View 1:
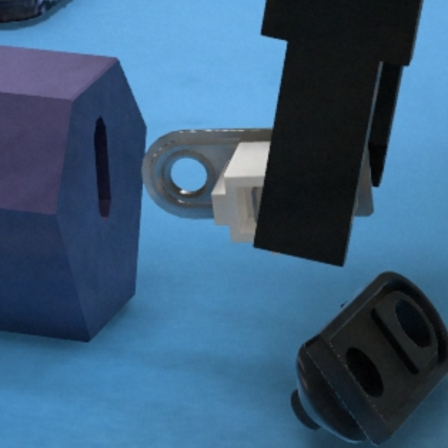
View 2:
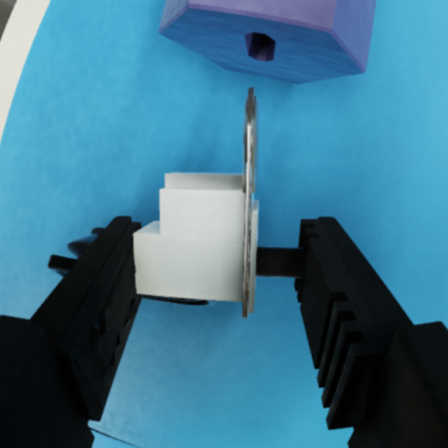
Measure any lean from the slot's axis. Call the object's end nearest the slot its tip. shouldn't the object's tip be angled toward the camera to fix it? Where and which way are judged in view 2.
yes
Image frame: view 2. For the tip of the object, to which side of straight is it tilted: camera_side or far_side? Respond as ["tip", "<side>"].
["tip", "far_side"]
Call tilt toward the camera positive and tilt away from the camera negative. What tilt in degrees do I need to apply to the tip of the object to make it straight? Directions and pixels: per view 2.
+4°
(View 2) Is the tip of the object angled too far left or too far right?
Too far left
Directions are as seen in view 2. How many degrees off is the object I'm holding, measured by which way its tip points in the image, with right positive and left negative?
-11°
